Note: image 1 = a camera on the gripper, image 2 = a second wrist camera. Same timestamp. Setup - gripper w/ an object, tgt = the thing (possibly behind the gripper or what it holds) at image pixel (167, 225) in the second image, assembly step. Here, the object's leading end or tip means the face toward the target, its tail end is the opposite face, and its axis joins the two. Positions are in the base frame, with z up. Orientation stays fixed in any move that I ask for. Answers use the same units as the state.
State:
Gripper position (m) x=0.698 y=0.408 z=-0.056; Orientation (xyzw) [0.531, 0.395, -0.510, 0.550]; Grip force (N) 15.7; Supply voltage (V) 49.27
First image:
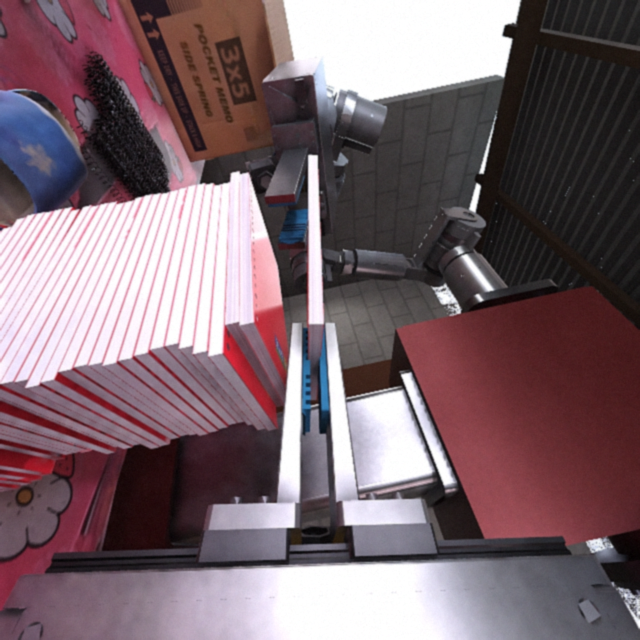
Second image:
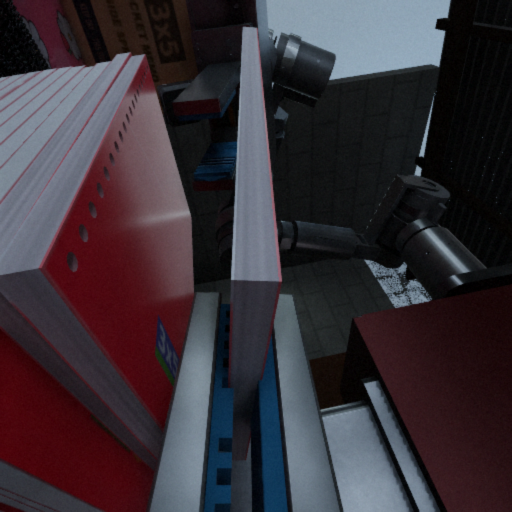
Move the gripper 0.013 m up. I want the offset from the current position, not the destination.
x=0.000 y=0.000 z=0.013
